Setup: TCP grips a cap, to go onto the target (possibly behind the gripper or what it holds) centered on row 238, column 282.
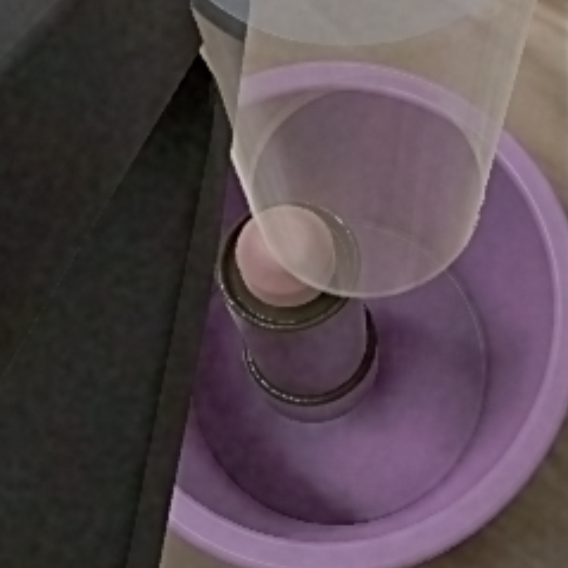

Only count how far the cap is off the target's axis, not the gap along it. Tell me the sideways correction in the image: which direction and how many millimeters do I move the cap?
Left, 9 mm
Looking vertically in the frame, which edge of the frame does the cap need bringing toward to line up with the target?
The top edge
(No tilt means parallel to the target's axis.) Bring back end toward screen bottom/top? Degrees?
Toward screen top, 2.9°
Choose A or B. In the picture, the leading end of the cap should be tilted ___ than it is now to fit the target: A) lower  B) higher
A
